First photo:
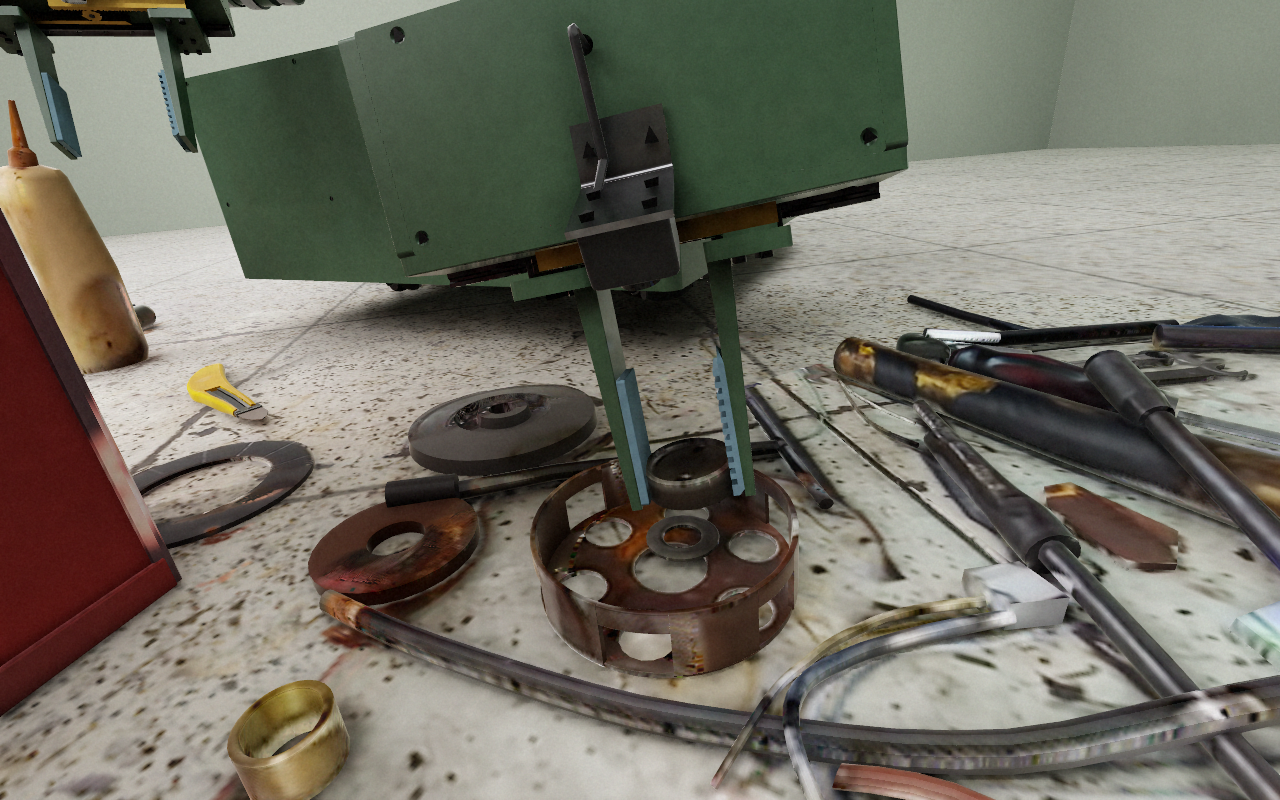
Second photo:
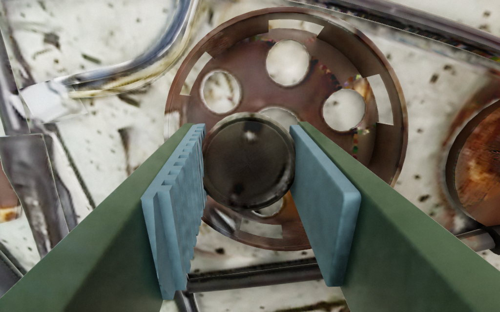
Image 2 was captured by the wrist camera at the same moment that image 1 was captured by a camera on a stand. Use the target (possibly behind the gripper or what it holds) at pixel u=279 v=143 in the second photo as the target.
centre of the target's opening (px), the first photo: x=661, y=517
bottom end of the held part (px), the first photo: x=693, y=485
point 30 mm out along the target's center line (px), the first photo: x=656, y=446
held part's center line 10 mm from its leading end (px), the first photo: x=689, y=461
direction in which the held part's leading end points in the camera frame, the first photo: [0.21, 0.91, 0.35]
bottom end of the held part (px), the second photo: x=246, y=156
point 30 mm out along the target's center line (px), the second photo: x=282, y=161
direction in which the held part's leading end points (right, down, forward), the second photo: [-0.04, -0.25, 0.97]
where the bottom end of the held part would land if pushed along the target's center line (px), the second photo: x=250, y=149
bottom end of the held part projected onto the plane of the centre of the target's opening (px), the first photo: x=695, y=513
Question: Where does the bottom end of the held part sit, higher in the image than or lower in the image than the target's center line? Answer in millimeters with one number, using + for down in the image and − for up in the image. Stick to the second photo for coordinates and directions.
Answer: 3
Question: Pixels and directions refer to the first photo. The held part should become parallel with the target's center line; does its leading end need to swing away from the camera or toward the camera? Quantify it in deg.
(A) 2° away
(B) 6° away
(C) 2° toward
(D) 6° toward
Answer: A
